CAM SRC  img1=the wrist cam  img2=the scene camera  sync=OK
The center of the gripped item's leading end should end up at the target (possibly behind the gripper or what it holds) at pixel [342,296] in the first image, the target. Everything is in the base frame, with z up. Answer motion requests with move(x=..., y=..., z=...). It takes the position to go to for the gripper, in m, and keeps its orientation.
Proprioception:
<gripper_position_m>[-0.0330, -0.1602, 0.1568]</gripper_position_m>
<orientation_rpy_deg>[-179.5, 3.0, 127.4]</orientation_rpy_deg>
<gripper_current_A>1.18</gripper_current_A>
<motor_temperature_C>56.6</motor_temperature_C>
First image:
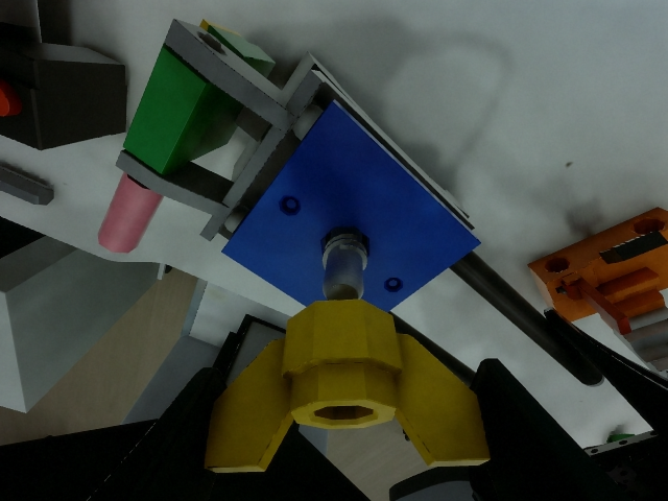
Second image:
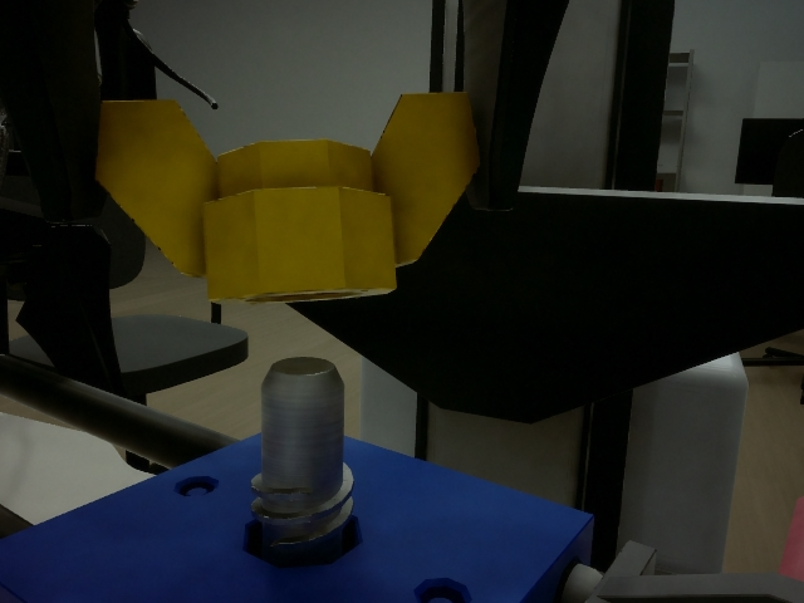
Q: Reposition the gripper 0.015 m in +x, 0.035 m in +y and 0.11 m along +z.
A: move(x=-0.0180, y=-0.1252, z=0.2668)

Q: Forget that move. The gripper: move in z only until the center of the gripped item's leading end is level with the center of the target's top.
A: move(x=-0.0330, y=-0.1602, z=0.1444)
